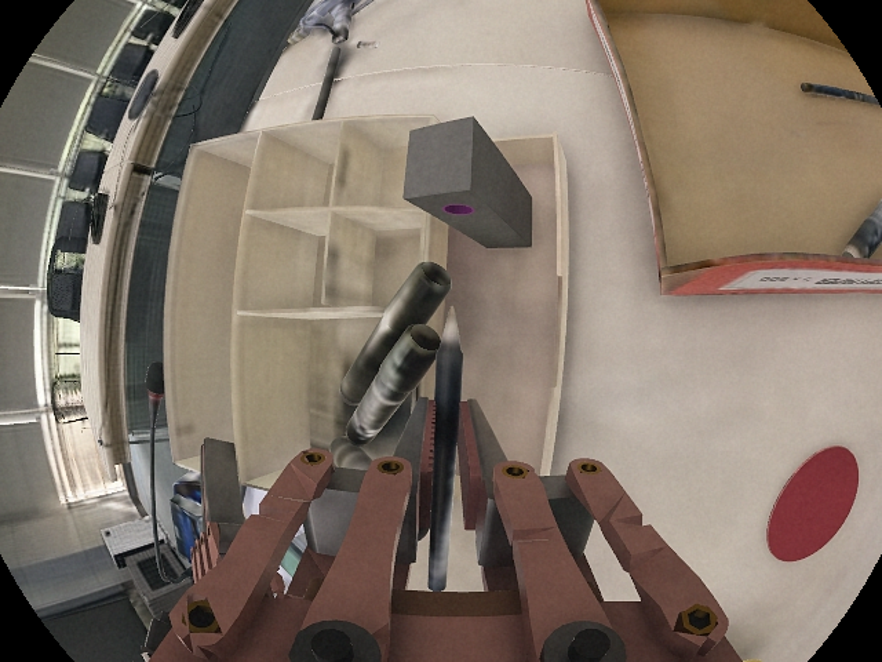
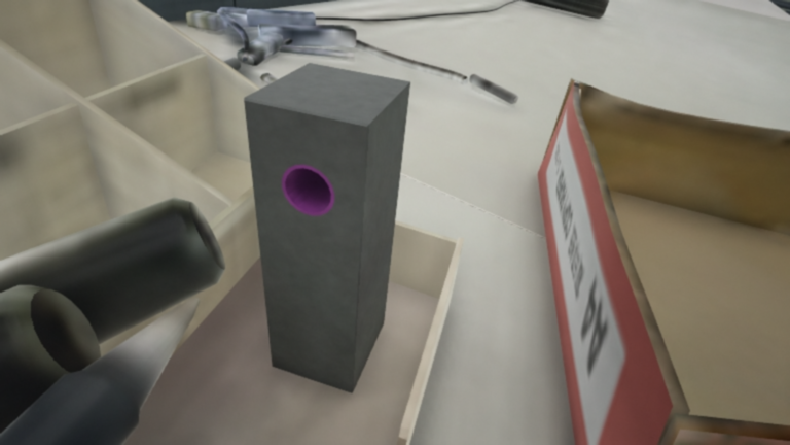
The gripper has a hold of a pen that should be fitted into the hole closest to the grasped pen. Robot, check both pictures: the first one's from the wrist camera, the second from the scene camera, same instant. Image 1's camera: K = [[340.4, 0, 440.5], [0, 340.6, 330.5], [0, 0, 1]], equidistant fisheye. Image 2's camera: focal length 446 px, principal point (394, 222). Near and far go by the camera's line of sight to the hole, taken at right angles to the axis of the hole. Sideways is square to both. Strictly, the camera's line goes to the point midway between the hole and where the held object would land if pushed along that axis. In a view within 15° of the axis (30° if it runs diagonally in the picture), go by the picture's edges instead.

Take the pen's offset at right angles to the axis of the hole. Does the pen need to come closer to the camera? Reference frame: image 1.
No.
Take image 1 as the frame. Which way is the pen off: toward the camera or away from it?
Toward the camera, 2.8 mm.
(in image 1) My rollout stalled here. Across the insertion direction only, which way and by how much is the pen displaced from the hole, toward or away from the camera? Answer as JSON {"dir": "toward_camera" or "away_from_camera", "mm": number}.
{"dir": "toward_camera", "mm": 2.8}
